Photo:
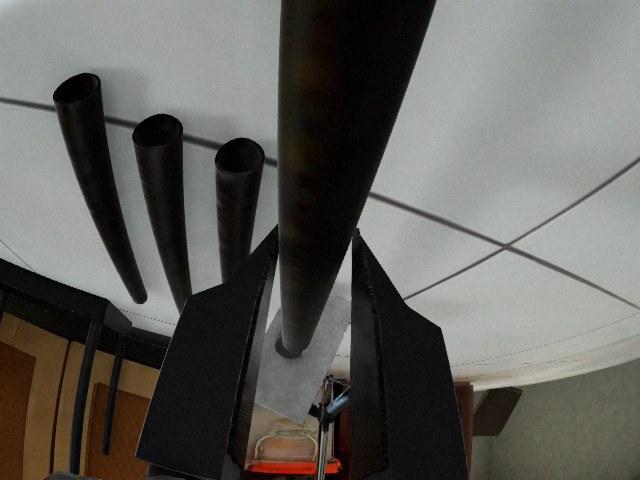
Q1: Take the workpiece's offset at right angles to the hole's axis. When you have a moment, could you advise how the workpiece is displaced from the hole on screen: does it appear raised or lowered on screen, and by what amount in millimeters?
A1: Raised, 2 mm

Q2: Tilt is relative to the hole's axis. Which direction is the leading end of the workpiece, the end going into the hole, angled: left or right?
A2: right

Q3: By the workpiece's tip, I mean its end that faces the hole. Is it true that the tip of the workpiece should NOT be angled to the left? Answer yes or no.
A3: no

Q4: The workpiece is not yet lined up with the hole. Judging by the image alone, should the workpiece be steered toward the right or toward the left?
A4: Toward the left

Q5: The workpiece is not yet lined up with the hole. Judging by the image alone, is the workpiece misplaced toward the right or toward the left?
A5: Toward the right

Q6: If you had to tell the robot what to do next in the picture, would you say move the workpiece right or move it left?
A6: I'd say move it left.
